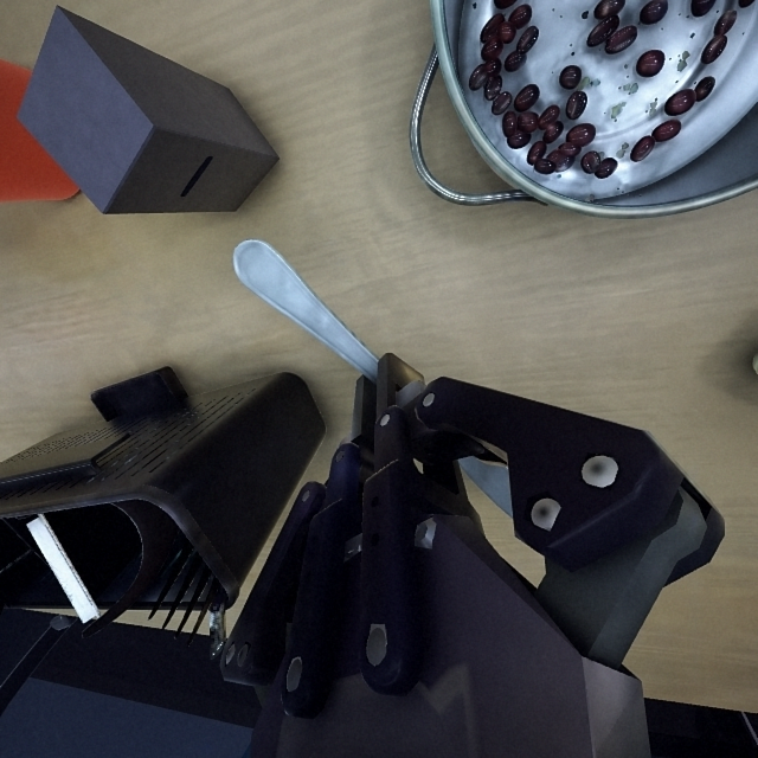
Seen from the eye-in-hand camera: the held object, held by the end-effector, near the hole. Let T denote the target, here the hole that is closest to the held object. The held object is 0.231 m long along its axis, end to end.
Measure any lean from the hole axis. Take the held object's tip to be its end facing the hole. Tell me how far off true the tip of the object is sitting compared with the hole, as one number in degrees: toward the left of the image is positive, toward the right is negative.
10°
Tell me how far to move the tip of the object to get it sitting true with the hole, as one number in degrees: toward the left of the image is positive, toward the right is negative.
-10°
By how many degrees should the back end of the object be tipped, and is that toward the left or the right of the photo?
10°, toward the left.
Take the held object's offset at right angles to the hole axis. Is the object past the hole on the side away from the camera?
No
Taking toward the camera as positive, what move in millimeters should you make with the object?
-6.2 mm
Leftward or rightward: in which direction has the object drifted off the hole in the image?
Leftward
